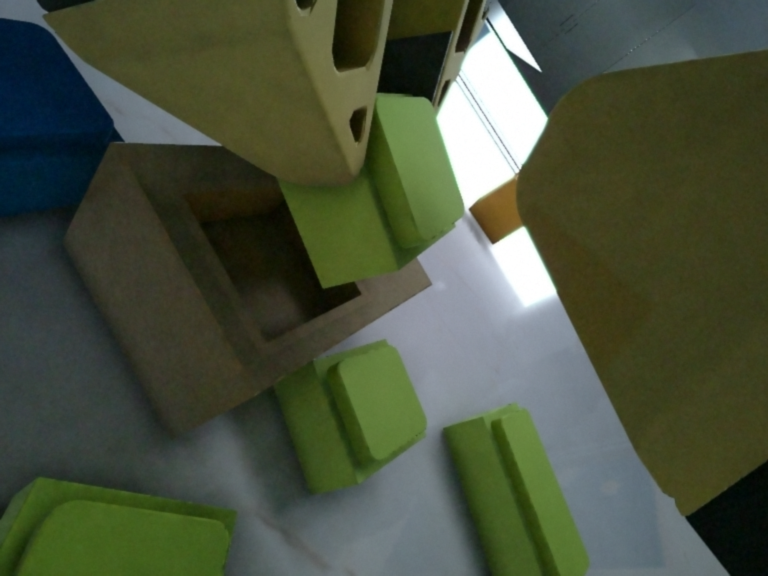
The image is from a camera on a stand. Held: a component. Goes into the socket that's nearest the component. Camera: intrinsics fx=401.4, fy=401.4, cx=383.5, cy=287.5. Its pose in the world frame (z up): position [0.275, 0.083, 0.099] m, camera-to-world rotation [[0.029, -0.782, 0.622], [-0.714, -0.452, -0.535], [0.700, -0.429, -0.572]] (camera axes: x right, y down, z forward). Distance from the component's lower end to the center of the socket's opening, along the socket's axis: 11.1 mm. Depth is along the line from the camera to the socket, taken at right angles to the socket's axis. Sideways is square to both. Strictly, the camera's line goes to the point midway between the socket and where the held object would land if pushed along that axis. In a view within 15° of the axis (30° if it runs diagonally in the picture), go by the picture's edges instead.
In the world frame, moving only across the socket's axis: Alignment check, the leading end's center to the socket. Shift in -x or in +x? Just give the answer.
-x
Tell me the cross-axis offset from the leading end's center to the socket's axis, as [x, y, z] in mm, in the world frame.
[-11.8, 4.3, 0.0]
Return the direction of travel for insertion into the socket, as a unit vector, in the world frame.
[0.00, 0.00, -1.00]
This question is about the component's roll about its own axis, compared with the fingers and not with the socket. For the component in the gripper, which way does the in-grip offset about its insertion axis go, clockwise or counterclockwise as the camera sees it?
clockwise
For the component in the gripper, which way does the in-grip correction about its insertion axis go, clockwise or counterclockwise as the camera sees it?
counterclockwise
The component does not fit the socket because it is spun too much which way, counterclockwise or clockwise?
counterclockwise
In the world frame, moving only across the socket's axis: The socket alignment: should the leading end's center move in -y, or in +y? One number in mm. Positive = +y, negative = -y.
4.3
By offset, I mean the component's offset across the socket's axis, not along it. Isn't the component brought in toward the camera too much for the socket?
No
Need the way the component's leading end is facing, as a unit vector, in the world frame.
[0.19, 0.20, -0.96]
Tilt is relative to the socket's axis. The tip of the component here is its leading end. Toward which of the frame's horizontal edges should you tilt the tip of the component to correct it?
Toward the bottom edge
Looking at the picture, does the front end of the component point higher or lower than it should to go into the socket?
higher
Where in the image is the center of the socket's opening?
[284, 251]
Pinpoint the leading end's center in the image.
[336, 200]
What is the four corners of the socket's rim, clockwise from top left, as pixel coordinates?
[182, 194], [298, 184], [362, 294], [266, 342]
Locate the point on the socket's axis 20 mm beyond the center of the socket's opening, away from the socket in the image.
[342, 201]
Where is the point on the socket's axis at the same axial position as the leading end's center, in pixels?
[315, 225]
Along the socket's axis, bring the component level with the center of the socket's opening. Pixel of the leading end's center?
[308, 225]
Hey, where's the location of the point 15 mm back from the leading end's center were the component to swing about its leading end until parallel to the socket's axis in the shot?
[382, 160]
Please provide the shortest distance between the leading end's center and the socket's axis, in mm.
12.6
